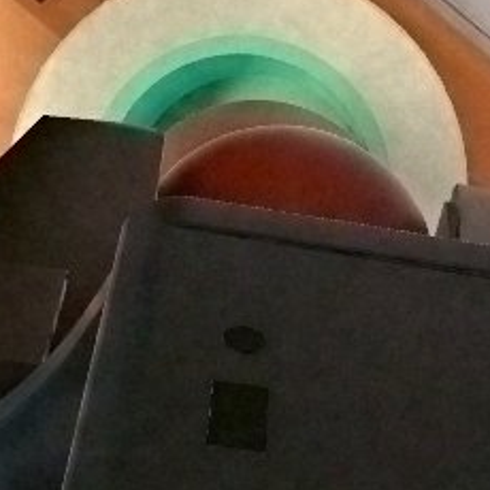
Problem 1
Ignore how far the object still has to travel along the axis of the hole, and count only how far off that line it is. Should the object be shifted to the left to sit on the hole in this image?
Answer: Yes
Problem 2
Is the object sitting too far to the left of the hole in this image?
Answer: No
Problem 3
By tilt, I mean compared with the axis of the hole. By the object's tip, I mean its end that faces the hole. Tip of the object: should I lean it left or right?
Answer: Right.
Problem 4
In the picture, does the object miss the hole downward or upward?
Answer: It misses downward in the picture.
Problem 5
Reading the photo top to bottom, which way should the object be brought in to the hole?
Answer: Toward the top
